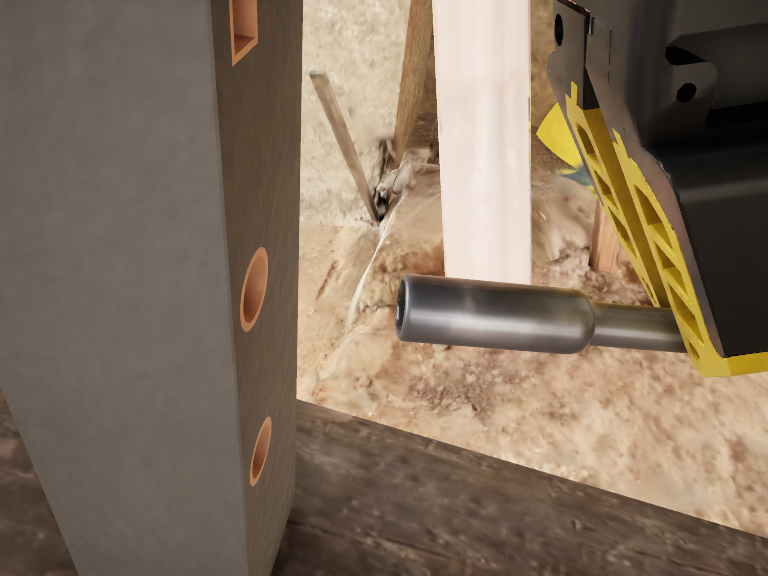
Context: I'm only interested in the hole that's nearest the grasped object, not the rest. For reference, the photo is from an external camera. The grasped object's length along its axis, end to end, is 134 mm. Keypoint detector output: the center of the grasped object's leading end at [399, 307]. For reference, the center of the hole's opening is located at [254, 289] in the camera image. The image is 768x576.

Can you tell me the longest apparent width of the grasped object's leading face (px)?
68
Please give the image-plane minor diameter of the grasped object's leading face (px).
11
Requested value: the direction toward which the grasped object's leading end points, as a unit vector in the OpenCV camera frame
[-0.99, -0.08, -0.13]
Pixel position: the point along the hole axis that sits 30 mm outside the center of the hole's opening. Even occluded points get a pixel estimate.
[384, 312]
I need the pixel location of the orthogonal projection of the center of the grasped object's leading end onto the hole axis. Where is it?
[400, 315]
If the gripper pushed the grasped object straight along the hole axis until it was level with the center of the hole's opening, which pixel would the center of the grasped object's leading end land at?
[239, 278]
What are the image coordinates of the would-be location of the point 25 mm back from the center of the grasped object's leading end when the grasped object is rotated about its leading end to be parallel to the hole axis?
[522, 329]
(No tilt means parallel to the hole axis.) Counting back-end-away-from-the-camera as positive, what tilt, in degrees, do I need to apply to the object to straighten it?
-11 degrees
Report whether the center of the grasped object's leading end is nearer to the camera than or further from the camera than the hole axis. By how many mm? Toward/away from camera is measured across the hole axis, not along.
13 mm nearer
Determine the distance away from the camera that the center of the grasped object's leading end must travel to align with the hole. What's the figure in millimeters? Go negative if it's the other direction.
13
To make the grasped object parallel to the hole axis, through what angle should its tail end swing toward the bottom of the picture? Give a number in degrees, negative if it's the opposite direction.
6
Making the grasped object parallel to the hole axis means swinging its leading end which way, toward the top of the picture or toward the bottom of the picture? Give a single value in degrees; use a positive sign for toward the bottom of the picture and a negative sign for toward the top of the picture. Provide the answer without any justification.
-6
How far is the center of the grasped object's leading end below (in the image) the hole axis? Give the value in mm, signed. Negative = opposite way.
-2
